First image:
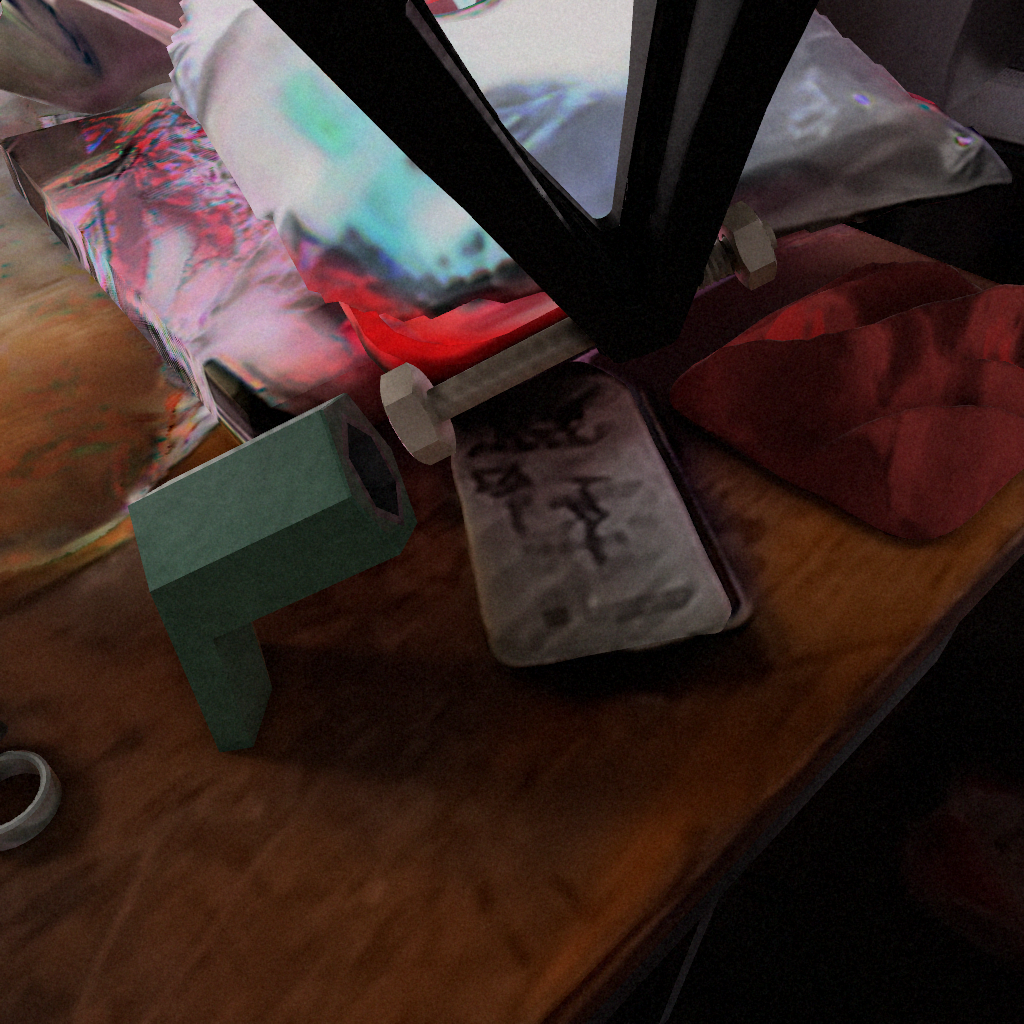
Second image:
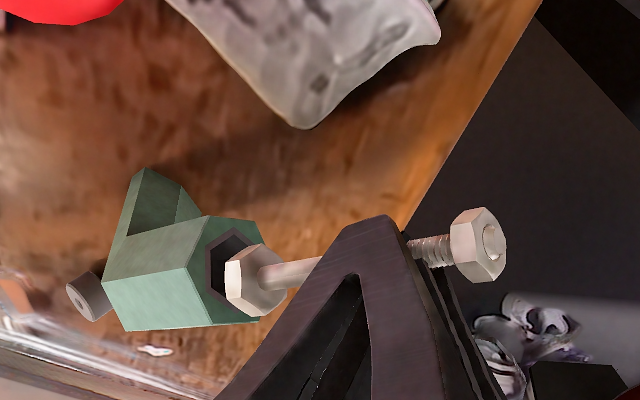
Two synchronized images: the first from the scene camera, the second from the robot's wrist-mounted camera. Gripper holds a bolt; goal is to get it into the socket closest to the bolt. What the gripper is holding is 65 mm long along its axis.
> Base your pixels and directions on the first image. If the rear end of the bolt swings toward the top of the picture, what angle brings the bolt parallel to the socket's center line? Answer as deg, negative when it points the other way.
-1
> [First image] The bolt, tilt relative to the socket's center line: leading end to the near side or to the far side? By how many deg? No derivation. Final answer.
near side, 1°
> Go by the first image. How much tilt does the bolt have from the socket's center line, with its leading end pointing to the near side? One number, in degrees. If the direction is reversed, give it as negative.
1
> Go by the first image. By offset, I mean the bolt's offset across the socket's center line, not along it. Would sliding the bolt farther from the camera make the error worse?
No
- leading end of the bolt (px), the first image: [402, 423]
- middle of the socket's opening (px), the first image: [373, 470]
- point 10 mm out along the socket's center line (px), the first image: [424, 446]
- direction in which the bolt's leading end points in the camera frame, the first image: [-0.89, 0.43, 0.18]
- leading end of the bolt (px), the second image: [248, 281]
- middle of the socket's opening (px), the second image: [235, 269]
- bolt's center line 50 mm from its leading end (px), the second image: [423, 253]
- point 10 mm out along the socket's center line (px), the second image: [261, 265]
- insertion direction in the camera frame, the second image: [-0.75, 0.18, 0.63]
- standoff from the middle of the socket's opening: 8.9 mm
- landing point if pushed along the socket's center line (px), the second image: [224, 284]
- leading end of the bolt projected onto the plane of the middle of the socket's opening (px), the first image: [356, 445]
